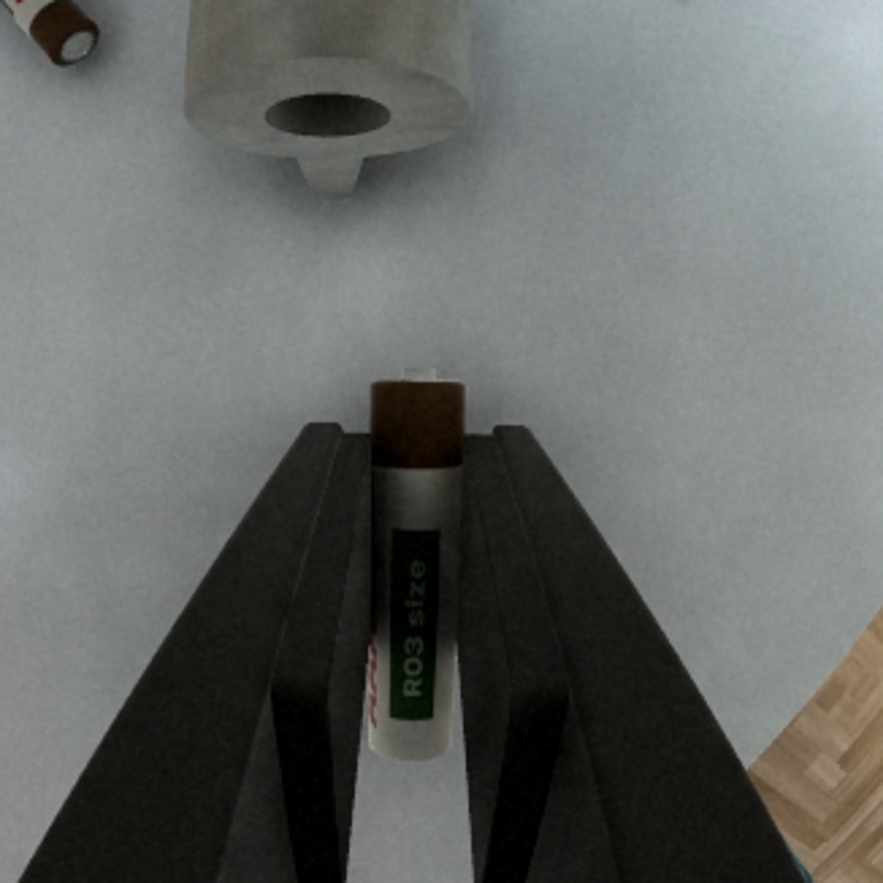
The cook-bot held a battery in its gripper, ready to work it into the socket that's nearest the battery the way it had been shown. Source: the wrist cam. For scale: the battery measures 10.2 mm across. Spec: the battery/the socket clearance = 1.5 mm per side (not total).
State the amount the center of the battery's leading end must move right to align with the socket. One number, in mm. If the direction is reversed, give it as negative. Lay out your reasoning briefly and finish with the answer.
Leading end at [418, 367], socket at [327, 116]
Gap along the axis ≈ 26.8 mm
Pushed straight in, it lands at [416, 124]
Its miss has a component of 88.6 px right
Scale that way ≈ 9.5 px/mm
Offset = 88.6 / 9.5 = 9.3 mm
So: -9.3
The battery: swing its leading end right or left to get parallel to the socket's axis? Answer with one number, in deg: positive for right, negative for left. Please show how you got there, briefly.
Leading end at [418, 367]
30 mm back along its center line: [413, 636]
If it were straight, that would be at [415, 637]
The difference has a component of 2.3 px left
At about 8.8 px/mm, that's 2.3 / 8.8 = 0.3 mm
Its back end leans asin(0.3 / 30) = 1° that way, so its leading end points right
So: -1
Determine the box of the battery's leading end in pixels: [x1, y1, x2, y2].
[372, 366, 463, 368]
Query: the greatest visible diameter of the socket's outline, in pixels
127 px
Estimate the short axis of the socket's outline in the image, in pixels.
44 px
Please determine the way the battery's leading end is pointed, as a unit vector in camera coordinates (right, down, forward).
[0.01, -0.98, -0.19]
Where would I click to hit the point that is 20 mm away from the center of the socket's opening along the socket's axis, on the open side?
[327, 301]
